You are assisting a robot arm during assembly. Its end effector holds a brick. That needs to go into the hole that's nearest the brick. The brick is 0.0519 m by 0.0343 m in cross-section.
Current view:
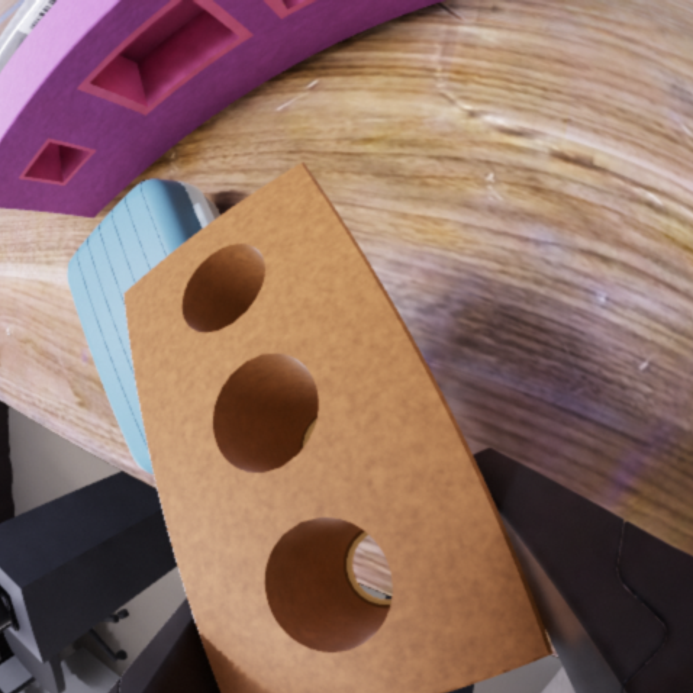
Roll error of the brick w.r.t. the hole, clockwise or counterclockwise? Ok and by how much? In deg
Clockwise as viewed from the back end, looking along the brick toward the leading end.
clockwise, 8.9°

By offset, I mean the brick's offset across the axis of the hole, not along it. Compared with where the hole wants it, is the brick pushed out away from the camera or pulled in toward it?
Pulled in

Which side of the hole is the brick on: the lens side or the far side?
the lens side

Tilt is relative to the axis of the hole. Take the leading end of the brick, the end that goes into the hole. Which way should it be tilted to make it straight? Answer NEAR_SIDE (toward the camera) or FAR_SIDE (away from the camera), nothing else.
NEAR_SIDE

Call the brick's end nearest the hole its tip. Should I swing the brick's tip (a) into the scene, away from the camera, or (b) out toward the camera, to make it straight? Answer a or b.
b

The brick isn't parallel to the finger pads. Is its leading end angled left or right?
left

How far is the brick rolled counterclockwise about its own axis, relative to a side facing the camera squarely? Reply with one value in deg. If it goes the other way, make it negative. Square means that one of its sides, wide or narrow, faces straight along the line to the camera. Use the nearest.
19.3

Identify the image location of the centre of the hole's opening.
(164, 56)

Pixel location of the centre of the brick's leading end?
(244, 263)

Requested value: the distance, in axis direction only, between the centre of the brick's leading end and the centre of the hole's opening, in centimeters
11.80 cm

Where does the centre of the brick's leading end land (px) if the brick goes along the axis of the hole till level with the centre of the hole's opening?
(159, 11)

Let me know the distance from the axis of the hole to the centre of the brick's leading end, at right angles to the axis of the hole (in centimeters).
2.55 cm
